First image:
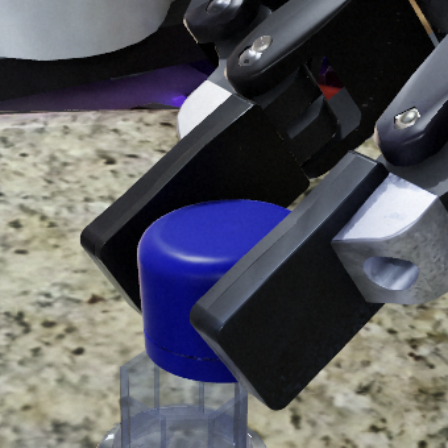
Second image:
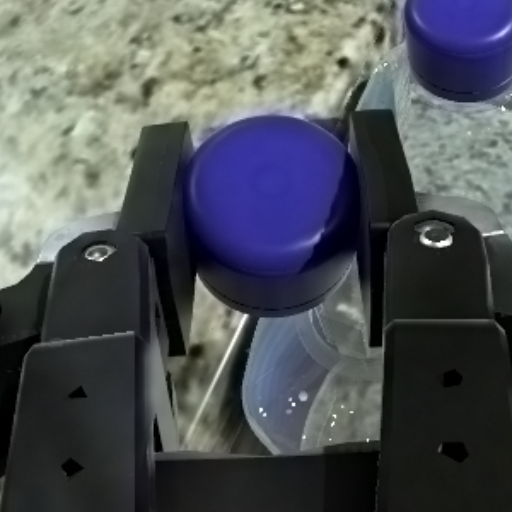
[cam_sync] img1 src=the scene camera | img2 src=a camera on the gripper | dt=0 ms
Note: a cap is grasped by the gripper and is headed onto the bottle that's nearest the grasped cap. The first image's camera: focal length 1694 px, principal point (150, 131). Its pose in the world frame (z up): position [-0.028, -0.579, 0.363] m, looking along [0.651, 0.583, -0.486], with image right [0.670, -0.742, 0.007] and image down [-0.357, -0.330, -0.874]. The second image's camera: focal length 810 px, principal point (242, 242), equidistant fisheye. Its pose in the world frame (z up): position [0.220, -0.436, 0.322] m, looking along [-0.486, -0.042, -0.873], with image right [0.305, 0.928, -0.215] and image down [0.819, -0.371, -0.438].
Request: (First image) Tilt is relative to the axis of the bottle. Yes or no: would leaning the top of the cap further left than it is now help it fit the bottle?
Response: no
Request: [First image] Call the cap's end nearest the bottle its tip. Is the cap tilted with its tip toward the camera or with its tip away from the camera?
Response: It's tilted 9° with its tip toward the camera.
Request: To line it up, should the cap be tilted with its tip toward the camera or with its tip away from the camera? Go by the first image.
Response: Tilt it 9° with its tip away from the camera.
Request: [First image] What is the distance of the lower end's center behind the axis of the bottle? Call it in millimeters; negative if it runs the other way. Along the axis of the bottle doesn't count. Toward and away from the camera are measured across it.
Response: -12
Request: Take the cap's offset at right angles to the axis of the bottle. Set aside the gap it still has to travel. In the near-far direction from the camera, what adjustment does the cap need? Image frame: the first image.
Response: Move it farther from the camera.
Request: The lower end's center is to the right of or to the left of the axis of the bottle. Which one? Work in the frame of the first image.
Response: Right
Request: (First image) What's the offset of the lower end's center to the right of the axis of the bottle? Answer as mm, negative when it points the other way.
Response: +8
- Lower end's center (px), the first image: (232, 340)
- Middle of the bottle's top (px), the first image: (183, 379)
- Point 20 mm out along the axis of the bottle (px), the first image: (185, 286)
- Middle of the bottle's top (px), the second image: (363, 272)
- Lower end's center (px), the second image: (272, 241)
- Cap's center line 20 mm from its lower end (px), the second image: (271, 183)
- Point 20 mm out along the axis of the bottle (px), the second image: (353, 224)
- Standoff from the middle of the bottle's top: 18 mm
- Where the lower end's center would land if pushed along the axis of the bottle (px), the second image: (288, 281)
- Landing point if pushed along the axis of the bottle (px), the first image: (229, 424)
